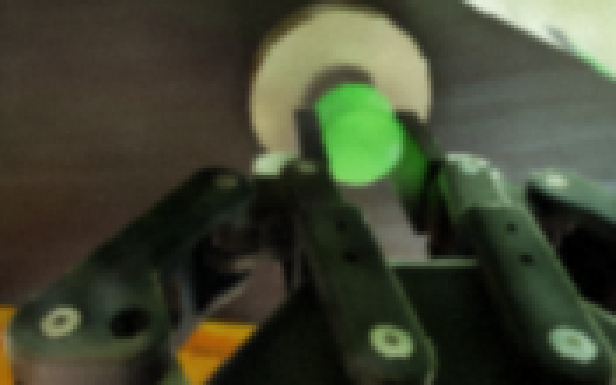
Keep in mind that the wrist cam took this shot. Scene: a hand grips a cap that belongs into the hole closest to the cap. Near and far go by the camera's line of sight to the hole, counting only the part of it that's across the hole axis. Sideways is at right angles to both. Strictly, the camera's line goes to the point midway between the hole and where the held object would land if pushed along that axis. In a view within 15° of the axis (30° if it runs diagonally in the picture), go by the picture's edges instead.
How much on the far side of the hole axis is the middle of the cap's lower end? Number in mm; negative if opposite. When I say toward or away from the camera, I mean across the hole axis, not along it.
2
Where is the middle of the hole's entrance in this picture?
(340, 103)
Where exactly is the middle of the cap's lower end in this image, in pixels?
(349, 120)
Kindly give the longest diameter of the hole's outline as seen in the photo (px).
81
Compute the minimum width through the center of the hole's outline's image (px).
74
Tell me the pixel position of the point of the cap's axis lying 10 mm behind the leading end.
(355, 134)
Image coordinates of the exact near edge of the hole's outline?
(324, 68)
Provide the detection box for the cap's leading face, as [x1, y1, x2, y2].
[309, 82, 389, 156]
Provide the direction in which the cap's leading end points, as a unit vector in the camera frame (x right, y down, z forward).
[-0.08, -0.47, 0.88]
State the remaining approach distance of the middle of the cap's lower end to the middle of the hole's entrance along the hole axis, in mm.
Can't tell exactly from this far: probably 2 to 21 mm. A closer look would help.
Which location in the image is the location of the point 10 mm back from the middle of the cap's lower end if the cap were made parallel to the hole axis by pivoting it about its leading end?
(356, 133)
